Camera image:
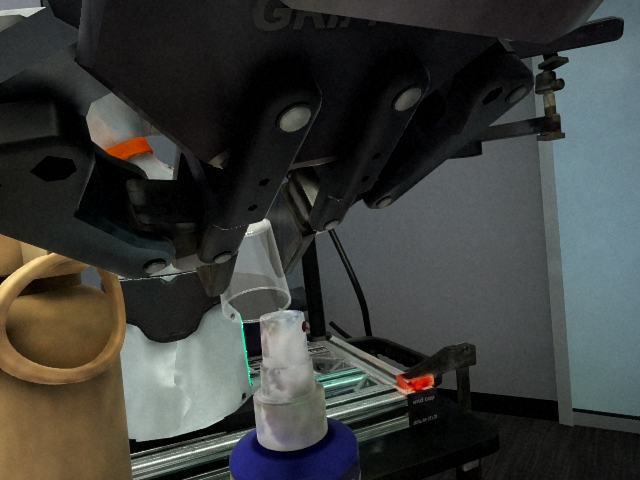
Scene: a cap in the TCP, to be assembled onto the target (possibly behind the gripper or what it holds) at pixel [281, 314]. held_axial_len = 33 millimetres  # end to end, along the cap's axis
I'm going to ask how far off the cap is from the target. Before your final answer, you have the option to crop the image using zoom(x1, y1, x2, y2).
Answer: zoom(190, 210, 330, 350)
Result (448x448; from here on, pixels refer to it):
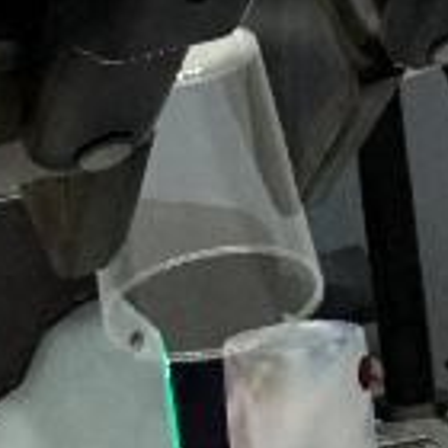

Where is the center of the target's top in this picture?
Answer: [294, 335]

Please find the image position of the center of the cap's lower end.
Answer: [214, 302]

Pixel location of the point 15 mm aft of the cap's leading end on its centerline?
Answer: [193, 191]

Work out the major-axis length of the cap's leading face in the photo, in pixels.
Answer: 227

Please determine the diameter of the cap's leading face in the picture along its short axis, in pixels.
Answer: 103

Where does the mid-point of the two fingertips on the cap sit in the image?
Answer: [168, 170]

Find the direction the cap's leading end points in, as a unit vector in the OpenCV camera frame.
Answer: [0.11, 0.93, 0.34]

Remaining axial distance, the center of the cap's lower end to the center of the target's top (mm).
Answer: 4.6 mm

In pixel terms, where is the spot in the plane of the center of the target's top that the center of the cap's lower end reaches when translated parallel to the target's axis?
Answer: [217, 339]

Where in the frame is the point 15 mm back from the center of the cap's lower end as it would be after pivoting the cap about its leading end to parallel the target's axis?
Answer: [203, 181]

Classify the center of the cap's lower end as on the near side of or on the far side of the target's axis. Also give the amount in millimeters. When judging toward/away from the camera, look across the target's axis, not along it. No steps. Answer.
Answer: 2.6 mm to the far side

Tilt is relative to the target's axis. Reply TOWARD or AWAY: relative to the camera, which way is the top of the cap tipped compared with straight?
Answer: TOWARD

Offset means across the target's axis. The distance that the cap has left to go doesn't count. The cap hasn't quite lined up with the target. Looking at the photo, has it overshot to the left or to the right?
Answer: It has overshot to the left.

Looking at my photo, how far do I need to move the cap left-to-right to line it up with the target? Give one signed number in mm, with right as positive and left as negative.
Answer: +9.3 mm

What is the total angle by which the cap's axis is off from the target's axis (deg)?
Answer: 19
